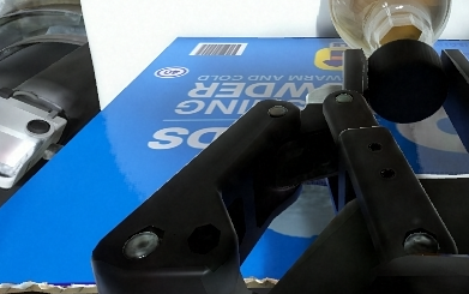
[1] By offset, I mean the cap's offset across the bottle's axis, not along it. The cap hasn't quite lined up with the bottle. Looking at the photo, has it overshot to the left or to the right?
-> It has overshot to the left.
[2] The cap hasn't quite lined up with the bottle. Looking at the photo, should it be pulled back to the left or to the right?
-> It should be pulled back to the right.
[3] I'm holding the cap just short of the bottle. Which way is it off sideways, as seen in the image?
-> Left.
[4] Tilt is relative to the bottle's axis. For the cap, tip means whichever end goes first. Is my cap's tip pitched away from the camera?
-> No.
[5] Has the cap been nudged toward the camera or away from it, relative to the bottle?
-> Away from it
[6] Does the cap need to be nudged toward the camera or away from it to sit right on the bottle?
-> Toward it
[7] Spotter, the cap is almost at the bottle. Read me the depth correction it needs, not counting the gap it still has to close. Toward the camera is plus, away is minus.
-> +2 mm
